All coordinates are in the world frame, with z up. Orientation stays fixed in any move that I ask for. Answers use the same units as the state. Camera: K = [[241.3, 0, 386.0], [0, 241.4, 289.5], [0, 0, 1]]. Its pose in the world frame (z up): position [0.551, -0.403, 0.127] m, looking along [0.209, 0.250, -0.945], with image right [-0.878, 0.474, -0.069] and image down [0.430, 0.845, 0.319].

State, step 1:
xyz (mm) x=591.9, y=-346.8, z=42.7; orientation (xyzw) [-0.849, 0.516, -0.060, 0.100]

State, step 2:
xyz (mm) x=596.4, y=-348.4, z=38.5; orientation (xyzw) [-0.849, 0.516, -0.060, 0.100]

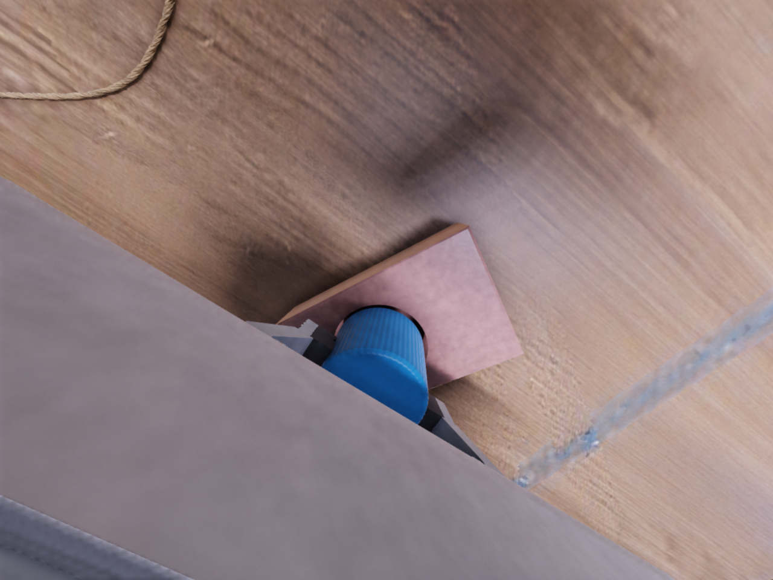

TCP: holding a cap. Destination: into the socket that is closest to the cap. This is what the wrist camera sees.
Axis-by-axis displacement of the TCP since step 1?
x=4.5, y=-1.6, z=-4.2
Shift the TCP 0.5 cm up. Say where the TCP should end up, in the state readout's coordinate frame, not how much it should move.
x=596.4, y=-348.4, z=43.5
